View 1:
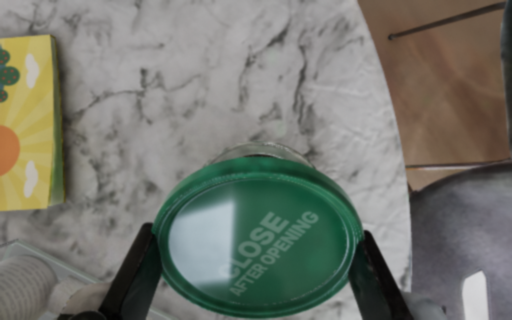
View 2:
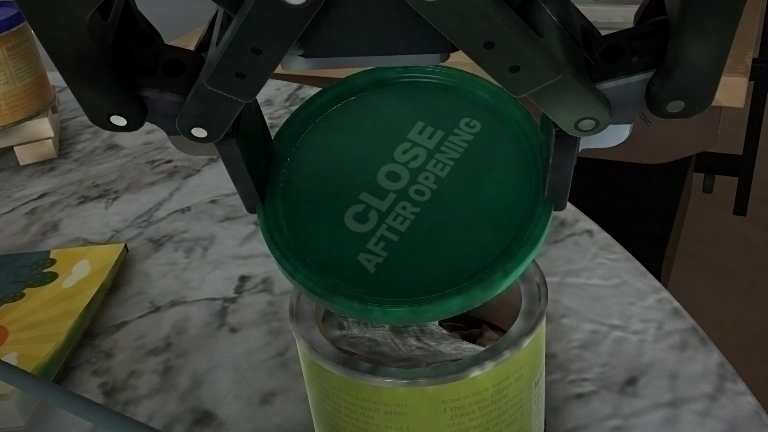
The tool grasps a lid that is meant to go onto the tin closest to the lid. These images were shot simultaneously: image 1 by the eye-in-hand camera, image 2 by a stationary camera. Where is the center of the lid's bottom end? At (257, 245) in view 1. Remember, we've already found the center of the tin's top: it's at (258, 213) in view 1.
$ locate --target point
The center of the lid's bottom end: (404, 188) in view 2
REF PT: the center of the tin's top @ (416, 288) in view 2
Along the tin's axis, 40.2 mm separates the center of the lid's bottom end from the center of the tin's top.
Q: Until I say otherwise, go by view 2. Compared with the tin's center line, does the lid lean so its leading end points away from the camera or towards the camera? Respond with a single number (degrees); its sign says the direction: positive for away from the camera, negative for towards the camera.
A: 27.1
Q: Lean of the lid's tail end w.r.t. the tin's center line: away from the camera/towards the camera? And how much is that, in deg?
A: 27.1 degrees towards
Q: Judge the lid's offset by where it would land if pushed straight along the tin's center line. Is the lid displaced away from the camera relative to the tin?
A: No
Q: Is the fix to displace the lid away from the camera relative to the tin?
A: Yes
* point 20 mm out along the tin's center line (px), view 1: (257, 223)
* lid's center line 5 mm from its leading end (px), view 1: (257, 254)
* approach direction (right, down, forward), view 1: [0.02, -0.05, 1.00]
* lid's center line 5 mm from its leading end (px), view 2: (403, 178)
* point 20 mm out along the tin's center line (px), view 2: (410, 238)
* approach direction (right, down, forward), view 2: [0.10, 0.85, 0.51]
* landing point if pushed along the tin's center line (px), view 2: (415, 296)
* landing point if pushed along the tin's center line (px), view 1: (258, 220)
